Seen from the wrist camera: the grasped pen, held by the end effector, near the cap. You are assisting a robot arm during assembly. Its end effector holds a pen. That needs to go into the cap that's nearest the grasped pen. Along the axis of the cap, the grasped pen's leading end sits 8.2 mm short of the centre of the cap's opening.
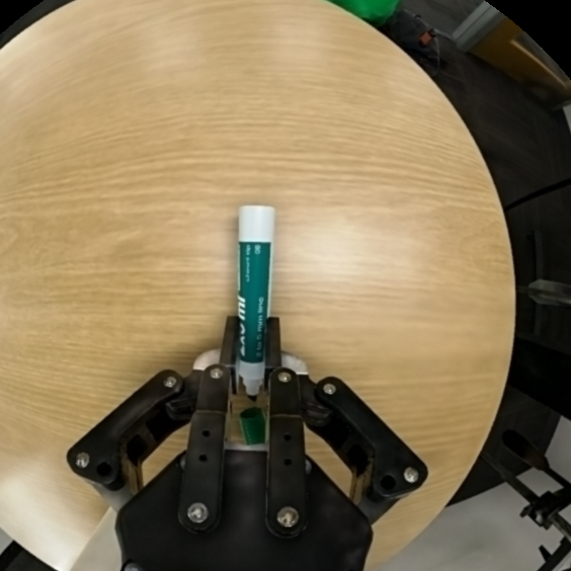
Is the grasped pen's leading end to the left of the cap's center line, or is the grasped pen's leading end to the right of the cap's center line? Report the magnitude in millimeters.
right, 4 mm
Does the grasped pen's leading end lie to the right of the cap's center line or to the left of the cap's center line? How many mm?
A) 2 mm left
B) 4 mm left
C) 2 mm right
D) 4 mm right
D
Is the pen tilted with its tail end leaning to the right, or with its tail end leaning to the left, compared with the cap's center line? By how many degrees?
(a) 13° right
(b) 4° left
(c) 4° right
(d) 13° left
a
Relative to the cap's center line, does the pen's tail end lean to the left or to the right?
right
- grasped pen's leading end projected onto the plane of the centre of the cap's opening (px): (256, 411)
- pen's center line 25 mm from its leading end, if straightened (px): (244, 363)
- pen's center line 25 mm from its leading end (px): (254, 364)
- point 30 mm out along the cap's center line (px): (238, 370)
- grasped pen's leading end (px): (253, 400)
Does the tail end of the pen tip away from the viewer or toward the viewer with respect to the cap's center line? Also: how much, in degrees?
toward, 9°
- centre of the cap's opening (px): (250, 412)
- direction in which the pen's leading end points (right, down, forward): [-0.04, 0.95, 0.32]
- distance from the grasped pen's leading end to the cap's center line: 4 mm
